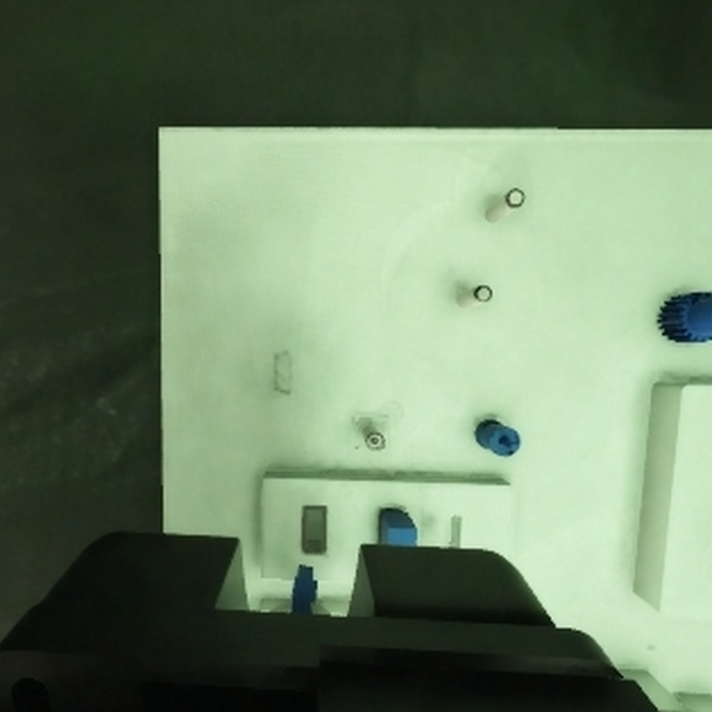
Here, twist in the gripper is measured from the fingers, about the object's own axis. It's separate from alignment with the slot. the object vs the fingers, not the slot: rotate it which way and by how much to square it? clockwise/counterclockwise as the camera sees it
counterclockwise, 8°
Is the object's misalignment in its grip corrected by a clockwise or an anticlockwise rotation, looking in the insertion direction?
Anticlockwise
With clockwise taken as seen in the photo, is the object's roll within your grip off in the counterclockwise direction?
No
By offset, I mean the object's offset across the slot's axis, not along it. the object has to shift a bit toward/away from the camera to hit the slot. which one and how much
toward, 17 mm
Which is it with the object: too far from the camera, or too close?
Too far from the camera, 17 mm.
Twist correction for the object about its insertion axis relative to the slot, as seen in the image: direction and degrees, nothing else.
counterclockwise 9°
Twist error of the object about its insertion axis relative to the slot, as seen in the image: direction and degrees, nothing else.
clockwise 9°
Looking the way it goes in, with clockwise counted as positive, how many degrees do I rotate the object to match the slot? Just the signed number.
-9
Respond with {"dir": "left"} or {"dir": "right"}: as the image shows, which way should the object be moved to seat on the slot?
{"dir": "right"}
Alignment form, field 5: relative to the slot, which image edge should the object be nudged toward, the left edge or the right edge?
Right edge
